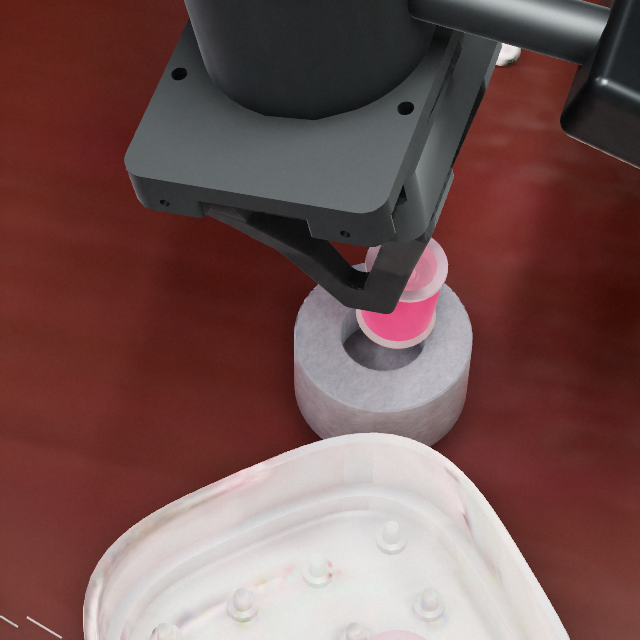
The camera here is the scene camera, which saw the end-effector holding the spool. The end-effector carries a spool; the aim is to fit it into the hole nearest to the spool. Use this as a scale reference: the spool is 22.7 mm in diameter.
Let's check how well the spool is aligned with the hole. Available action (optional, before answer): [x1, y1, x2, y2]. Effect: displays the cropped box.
[340, 230, 530, 420]
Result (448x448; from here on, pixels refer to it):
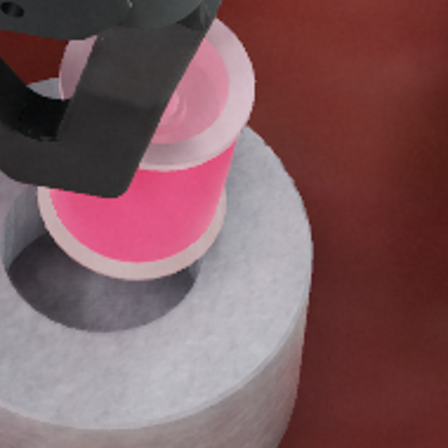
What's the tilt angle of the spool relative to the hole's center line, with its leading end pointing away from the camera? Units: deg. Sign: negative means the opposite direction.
3
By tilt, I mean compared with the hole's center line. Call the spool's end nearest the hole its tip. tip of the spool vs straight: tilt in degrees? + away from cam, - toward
+3°
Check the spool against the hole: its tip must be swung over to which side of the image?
Right
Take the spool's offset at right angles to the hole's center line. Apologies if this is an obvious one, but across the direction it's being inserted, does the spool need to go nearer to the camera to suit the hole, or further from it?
nearer
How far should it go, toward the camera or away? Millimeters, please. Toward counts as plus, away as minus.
+4.1 mm
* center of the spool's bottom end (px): (131, 199)
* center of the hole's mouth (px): (102, 245)
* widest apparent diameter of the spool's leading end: 190 px
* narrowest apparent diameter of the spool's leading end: 162 px
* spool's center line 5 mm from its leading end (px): (135, 178)
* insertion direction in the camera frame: [-0.01, 0.54, 0.84]
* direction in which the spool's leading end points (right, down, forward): [-0.08, 0.49, 0.87]
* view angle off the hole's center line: 32 deg
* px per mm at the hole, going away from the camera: 7.0
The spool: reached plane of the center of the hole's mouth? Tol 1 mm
no
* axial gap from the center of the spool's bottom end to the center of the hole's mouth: 4.3 mm
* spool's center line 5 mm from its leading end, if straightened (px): (132, 176)
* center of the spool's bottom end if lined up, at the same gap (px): (103, 226)
